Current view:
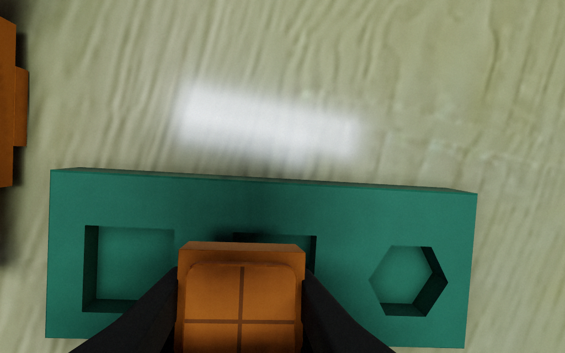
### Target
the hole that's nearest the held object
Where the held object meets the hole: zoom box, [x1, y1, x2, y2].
[70, 113, 310, 353]
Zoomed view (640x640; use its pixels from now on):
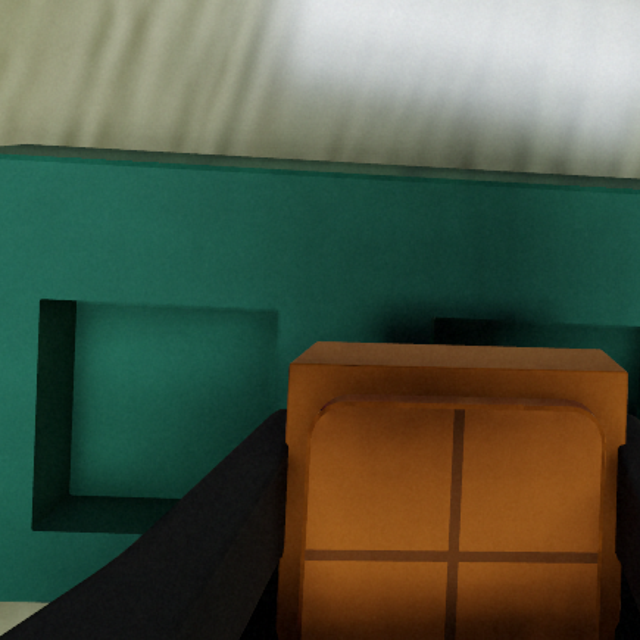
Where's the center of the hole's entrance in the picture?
(538, 434)
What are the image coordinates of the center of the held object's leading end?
(454, 491)
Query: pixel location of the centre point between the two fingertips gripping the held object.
(456, 456)
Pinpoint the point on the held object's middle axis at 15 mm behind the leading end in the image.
(454, 528)
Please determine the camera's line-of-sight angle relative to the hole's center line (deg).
17°
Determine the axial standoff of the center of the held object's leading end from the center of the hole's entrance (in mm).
37.6 mm
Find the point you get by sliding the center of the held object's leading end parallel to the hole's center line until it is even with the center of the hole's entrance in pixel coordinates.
(461, 400)
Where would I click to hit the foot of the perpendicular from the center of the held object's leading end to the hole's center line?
(555, 535)
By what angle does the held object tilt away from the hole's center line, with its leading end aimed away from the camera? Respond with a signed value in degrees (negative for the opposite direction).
6
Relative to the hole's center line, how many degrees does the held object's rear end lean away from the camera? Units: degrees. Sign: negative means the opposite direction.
-6
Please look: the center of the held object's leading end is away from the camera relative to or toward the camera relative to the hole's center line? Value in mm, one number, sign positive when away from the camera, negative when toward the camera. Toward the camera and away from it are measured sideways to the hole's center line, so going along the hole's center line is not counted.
-5.8
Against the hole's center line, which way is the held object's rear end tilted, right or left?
Right
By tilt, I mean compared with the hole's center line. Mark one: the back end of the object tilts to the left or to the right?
right
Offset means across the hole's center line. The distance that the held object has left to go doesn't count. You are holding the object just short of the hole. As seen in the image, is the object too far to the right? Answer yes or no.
No
